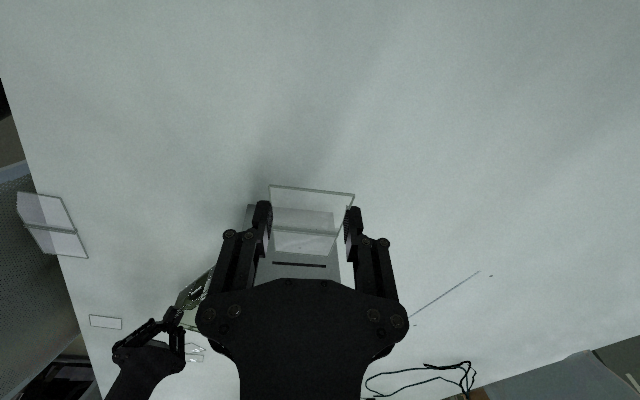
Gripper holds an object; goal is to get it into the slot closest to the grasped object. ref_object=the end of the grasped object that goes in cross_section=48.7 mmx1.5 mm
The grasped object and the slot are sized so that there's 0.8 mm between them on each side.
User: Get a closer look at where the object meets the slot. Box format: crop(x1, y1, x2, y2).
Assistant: crop(170, 110, 400, 340)
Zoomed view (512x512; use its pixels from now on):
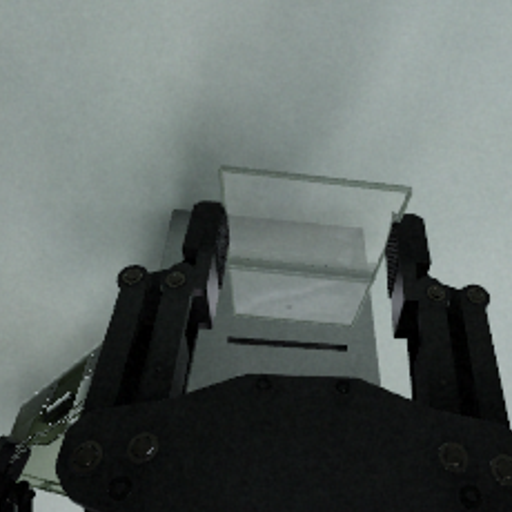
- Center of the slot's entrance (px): x=288, y=344
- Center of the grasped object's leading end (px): x=293, y=320
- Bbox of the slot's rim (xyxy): [227, 336, 347, 351]
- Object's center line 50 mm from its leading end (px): x=301, y=271
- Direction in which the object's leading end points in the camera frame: [-0.11, 0.50, 0.86]
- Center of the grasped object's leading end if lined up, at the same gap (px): x=292, y=325
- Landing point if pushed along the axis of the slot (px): x=289, y=339
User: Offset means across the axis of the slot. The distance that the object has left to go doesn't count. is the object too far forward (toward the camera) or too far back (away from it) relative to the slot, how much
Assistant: too far back, 2.5 mm
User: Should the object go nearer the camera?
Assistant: Yes
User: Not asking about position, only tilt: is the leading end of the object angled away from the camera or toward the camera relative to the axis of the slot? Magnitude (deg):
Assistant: Away, 18 degrees
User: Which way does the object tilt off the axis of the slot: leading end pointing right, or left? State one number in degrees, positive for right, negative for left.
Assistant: +1
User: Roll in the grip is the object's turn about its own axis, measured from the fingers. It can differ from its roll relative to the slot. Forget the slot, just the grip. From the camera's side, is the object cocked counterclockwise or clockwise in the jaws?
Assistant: clockwise
